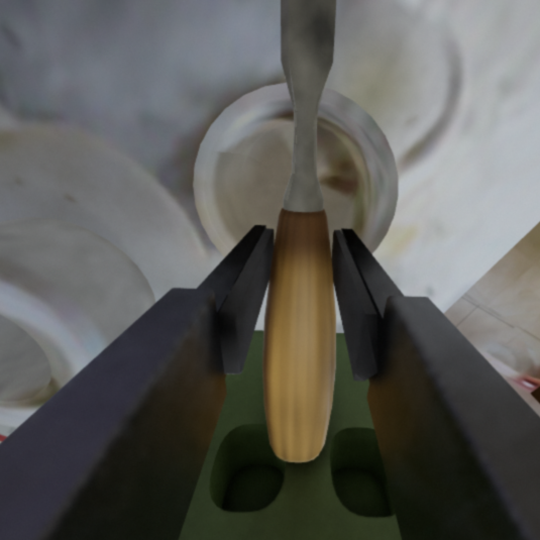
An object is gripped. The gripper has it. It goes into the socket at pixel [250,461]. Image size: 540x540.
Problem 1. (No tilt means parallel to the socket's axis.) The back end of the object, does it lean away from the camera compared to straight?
Yes

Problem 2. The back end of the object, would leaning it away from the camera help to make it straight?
No

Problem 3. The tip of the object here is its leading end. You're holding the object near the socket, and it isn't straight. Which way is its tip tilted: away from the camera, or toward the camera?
toward

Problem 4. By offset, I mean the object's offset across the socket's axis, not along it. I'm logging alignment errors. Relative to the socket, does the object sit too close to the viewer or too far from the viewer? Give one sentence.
It sits too far from the viewer.

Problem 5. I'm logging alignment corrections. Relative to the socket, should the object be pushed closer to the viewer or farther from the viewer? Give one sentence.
It should be pushed closer to the viewer.

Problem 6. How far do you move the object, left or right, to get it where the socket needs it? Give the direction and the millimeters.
21 mm left

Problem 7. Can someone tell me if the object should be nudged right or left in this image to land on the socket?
It should be nudged left.
